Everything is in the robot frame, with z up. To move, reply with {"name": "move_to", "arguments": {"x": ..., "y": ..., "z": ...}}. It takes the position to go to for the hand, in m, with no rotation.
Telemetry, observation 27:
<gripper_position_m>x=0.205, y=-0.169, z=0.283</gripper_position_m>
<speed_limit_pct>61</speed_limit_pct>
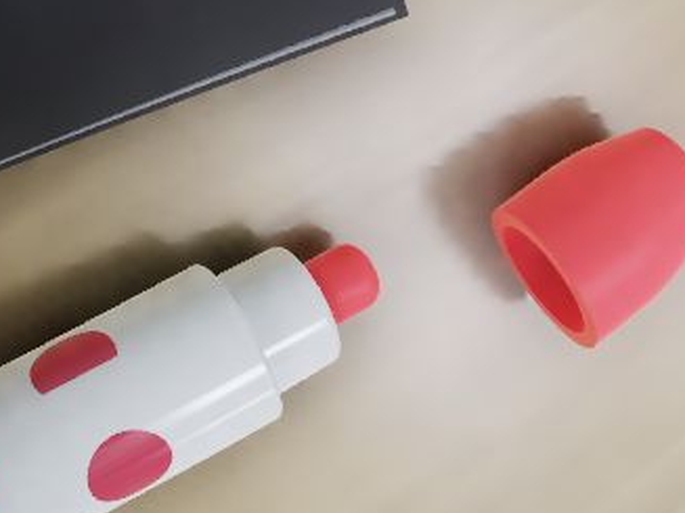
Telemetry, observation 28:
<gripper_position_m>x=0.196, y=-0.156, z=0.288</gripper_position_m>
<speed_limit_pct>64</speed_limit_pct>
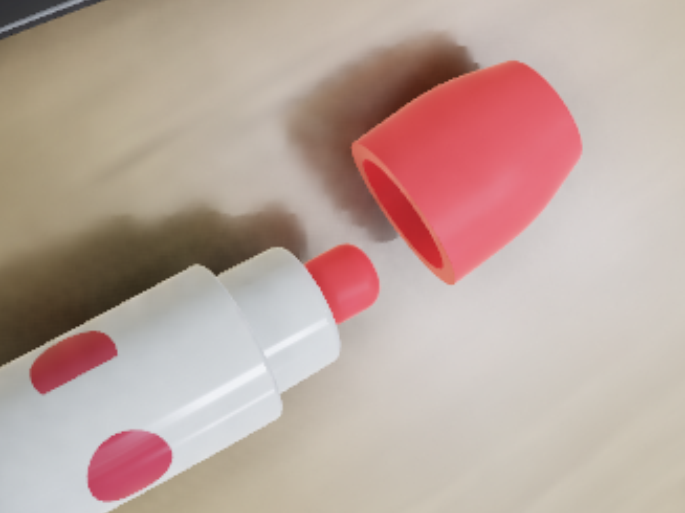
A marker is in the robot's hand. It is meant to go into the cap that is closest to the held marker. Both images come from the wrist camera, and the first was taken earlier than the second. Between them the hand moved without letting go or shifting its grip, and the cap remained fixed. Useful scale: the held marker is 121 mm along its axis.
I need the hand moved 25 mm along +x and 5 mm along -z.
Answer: {"name": "move_to", "arguments": {"x": 0.221, "y": -0.156, "z": 0.283}}
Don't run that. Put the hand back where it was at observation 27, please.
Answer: {"name": "move_to", "arguments": {"x": 0.205, "y": -0.169, "z": 0.283}}
